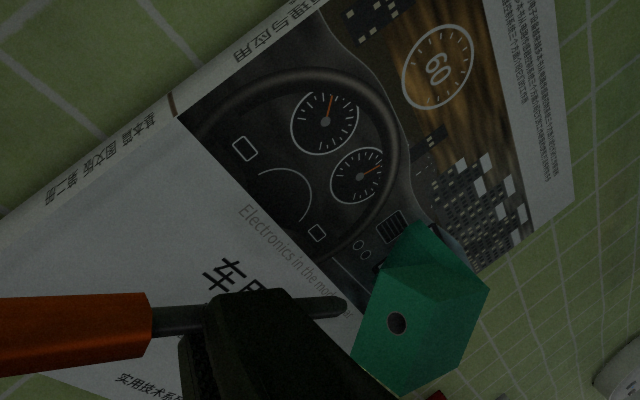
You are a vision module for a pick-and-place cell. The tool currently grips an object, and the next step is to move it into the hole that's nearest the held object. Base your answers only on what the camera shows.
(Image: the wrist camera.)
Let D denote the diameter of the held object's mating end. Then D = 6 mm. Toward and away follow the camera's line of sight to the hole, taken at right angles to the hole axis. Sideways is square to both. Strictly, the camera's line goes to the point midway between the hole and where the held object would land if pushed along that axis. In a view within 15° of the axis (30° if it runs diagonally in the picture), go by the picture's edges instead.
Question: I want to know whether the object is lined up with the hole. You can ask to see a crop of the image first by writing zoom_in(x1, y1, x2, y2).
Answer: zoom_in(250, 210, 410, 370)
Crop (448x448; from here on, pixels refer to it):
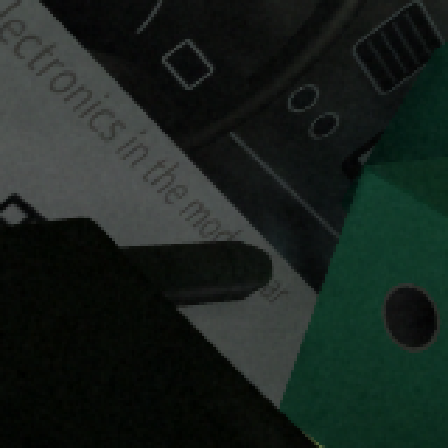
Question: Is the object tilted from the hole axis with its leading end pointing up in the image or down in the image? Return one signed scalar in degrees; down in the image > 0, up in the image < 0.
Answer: 4
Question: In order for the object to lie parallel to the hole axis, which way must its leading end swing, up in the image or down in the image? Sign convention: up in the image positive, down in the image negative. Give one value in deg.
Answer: 4
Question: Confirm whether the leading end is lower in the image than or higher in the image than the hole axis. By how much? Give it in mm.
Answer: Higher, 9 mm
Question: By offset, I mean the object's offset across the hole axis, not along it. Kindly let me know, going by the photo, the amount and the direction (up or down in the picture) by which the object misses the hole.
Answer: Up, 9 mm
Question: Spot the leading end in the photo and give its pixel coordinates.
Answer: (258, 267)
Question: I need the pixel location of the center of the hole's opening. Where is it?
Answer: (410, 317)
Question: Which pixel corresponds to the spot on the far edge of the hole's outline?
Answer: (386, 322)
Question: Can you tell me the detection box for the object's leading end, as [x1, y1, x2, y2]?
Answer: [241, 244, 276, 291]
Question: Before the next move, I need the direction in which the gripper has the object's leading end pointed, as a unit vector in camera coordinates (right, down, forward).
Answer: [0.70, 0.11, 0.71]
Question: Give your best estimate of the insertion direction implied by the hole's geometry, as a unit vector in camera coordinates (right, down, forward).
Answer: [0.66, 0.05, 0.75]
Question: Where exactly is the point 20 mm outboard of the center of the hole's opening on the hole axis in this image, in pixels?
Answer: (311, 345)
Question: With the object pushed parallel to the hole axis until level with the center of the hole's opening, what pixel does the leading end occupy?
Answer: (408, 238)
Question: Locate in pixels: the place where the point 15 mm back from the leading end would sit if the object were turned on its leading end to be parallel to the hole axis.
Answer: (159, 287)
